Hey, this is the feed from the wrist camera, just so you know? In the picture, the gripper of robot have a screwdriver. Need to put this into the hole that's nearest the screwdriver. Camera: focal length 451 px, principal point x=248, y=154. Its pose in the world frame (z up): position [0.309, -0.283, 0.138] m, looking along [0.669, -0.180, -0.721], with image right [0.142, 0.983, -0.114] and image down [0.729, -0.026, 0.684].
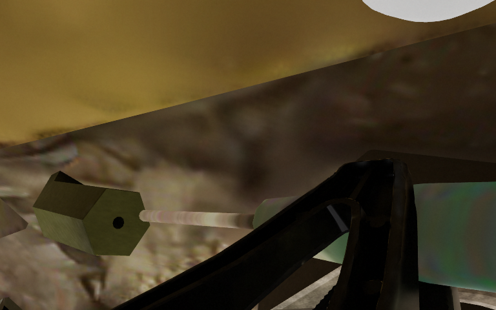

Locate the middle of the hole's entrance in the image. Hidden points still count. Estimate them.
x=118, y=222

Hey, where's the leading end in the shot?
x=142, y=215

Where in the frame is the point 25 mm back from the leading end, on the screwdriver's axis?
x=183, y=217

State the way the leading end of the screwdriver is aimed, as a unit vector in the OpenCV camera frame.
[-0.68, 0.07, 0.73]

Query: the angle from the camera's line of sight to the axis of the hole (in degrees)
29

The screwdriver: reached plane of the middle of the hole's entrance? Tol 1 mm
No

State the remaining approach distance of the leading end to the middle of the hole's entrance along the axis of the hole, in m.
0.0223 m

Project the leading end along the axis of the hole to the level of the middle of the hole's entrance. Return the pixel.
x=111, y=209

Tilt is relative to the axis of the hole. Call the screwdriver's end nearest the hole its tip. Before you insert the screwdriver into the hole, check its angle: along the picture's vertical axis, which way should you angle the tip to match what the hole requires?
Up

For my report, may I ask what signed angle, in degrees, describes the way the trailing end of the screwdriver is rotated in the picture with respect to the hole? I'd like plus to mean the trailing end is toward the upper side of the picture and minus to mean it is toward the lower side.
+4°

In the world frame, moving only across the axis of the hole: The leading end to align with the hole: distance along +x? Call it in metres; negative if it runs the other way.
0.0058

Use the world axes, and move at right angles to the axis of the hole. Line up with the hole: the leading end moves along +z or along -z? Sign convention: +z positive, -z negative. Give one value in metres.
0.0019

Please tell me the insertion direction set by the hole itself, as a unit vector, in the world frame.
[0.38, -0.81, -0.45]

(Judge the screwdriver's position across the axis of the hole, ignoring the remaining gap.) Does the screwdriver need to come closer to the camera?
No.

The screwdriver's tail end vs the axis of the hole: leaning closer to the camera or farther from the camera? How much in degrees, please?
2 degrees closer

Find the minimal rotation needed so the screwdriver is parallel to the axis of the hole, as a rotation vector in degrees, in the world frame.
[2, 3, -3]

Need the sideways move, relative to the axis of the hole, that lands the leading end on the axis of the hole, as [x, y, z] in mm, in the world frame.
[5.8, 1.6, 1.9]
